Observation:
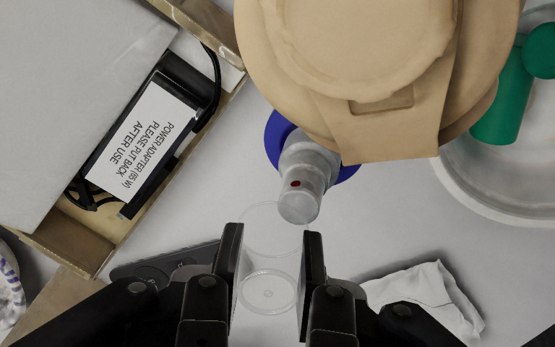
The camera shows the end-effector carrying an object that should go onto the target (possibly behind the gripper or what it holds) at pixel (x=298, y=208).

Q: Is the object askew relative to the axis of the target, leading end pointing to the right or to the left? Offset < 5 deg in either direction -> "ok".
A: Left
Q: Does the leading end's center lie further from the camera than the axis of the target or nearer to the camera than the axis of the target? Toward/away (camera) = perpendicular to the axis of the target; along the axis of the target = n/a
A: Nearer
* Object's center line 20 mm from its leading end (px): (270, 266)
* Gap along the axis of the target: 18.4 mm
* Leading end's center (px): (272, 229)
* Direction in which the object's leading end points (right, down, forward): [0.04, -0.55, 0.83]
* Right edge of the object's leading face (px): (308, 236)
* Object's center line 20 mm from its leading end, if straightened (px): (261, 265)
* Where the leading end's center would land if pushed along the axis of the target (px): (281, 201)
